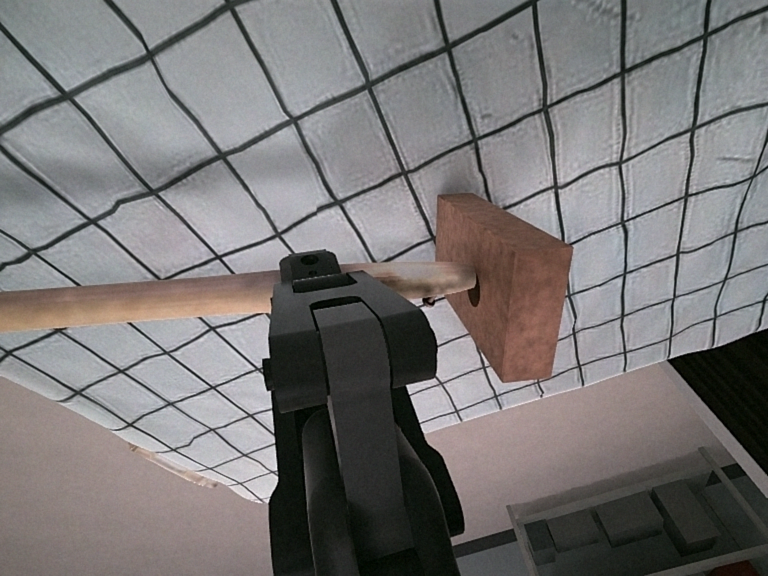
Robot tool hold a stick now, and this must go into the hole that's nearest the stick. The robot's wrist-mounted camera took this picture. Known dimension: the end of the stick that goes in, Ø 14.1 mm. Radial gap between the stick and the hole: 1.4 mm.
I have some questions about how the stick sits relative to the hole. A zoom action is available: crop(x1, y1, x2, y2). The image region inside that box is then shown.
crop(340, 210, 490, 360)
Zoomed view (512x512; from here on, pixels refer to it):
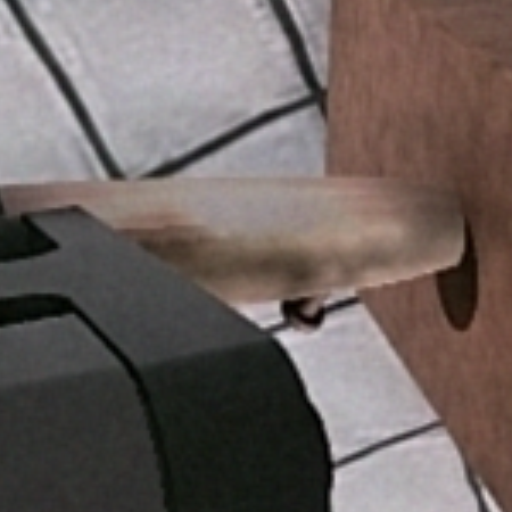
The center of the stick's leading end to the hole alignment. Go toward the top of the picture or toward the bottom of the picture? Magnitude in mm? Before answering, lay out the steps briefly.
Leading end at [451, 225], hole at [455, 267]
Gap along the axis ≈ 1.7 mm
Pushed straight in, it lands at [464, 224]
Its miss has a component of 43.0 px toward the top of the picture
Scale that way ≈ 7.79 px/mm
Offset = 43.0 / 7.79 = 5.5 mm
=> 5.5 mm down
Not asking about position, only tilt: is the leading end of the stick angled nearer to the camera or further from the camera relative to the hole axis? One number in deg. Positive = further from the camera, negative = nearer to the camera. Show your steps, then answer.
If it were straight, the stick would be seen about 71° from end-on
It's seen about 71° from end-on
Its rear end leans 71 - 71 = 0°
=> 0
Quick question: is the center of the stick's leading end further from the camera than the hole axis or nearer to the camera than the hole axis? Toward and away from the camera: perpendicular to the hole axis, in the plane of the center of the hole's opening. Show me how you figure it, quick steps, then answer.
Leading end at [451, 225], hole at [455, 267]
Gap along the axis ≈ 1.7 mm
Pushed straight in, it lands at [464, 224]
Its miss has a component of 12.7 px nearer to the camera
Scale that way ≈ 2.67 px/mm
Offset = 12.7 / 2.67 = 4.8 mm
=> nearer
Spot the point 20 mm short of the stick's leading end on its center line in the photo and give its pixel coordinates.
[296, 236]
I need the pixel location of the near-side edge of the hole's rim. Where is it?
[478, 267]
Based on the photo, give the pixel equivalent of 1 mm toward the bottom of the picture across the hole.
7.7
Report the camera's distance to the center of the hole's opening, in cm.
18.3 cm
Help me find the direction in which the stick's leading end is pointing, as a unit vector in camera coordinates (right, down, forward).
[0.99, -0.08, 0.11]
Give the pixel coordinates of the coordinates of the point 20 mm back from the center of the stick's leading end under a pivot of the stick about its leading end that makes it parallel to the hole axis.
[296, 237]
